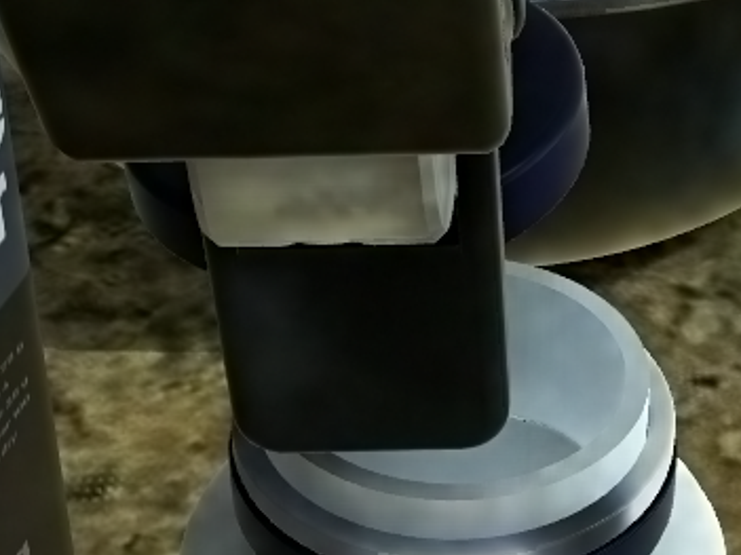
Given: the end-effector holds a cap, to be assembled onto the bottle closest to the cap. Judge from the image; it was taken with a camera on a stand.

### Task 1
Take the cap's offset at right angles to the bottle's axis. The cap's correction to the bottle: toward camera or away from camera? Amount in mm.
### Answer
Toward camera, 12.4 mm.
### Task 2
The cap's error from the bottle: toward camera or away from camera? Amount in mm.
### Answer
Away from camera, 12.4 mm.
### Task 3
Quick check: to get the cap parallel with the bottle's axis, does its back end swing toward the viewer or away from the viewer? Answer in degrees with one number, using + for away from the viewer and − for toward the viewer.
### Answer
1
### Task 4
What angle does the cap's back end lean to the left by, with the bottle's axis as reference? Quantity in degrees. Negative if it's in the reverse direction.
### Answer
7
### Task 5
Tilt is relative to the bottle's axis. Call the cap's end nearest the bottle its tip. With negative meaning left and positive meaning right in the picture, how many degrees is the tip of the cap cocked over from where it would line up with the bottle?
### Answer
7°
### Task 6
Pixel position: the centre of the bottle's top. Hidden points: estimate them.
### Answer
(454, 370)
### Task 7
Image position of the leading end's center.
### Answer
(361, 151)
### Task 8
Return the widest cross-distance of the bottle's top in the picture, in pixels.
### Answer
394 px
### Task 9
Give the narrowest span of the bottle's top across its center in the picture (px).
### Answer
245 px
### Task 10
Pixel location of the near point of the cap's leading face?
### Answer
(360, 291)
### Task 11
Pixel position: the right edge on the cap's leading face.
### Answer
(589, 127)
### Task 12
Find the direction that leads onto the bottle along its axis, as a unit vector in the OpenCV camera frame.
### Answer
[-0.05, 0.75, 0.66]
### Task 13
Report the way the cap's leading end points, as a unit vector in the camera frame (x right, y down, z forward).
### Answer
[0.07, 0.73, 0.68]
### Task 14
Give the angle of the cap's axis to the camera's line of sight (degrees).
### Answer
56°
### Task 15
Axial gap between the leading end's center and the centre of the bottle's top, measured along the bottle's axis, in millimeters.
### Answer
13.8 mm
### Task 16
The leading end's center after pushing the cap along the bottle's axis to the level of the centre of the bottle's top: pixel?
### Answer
(365, 283)
